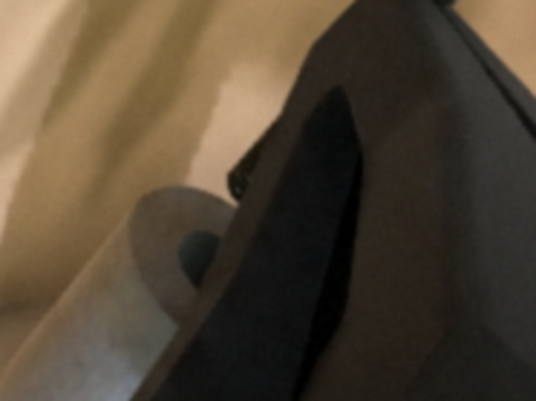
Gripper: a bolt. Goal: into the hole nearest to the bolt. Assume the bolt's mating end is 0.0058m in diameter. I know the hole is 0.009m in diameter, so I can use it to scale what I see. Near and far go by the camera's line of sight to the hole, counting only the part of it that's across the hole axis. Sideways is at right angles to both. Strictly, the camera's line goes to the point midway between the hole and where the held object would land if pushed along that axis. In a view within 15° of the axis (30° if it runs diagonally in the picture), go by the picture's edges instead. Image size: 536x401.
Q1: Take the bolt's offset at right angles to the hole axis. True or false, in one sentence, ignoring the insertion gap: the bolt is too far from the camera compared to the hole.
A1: True, it is too far from the camera.
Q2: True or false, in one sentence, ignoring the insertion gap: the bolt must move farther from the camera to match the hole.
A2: False, it must not move farther from the camera.
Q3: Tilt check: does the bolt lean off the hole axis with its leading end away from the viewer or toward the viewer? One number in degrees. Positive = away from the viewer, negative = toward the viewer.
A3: -3
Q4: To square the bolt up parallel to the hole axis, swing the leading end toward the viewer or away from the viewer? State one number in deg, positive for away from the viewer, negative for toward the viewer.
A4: 3
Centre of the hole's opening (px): [215, 267]
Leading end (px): [246, 193]
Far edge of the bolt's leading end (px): [256, 182]
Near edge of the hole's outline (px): [196, 289]
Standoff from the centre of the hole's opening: 5 mm
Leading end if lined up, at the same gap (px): [240, 238]
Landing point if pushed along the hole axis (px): [221, 222]
